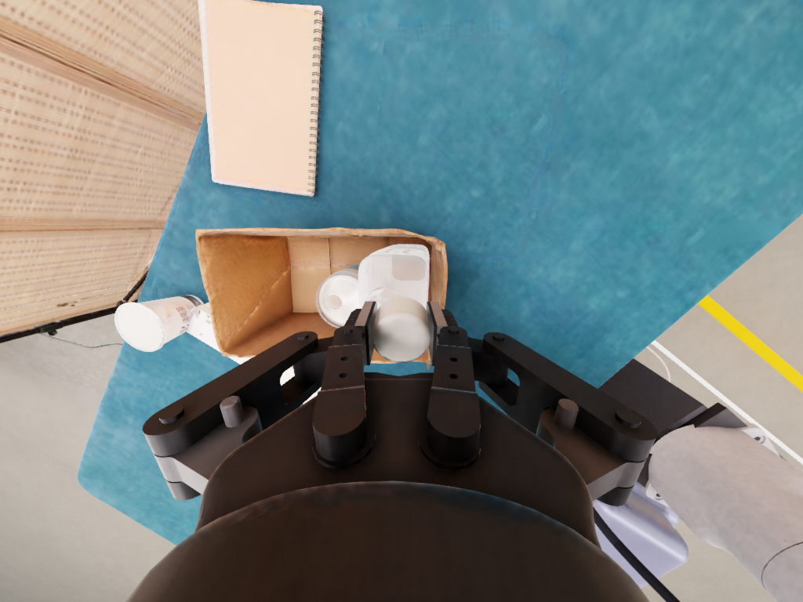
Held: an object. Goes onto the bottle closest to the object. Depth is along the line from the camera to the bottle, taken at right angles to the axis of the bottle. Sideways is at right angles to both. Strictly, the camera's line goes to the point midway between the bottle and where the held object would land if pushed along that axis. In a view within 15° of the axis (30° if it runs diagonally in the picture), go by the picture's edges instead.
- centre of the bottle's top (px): (381, 314)
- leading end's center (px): (401, 320)
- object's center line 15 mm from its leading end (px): (401, 334)
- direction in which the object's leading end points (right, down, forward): [0.02, -0.43, 0.90]
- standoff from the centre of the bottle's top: 4 mm
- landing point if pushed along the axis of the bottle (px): (402, 318)

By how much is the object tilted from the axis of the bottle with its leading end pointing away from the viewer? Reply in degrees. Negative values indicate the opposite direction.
-6

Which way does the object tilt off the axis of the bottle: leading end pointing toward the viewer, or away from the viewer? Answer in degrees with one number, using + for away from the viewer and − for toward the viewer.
-6

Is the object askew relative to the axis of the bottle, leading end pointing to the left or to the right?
left

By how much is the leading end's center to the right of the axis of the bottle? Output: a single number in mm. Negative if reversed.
+13

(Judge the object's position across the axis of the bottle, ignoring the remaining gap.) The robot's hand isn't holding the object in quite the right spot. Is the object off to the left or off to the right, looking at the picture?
It's off to the right.
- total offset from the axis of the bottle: 13 mm
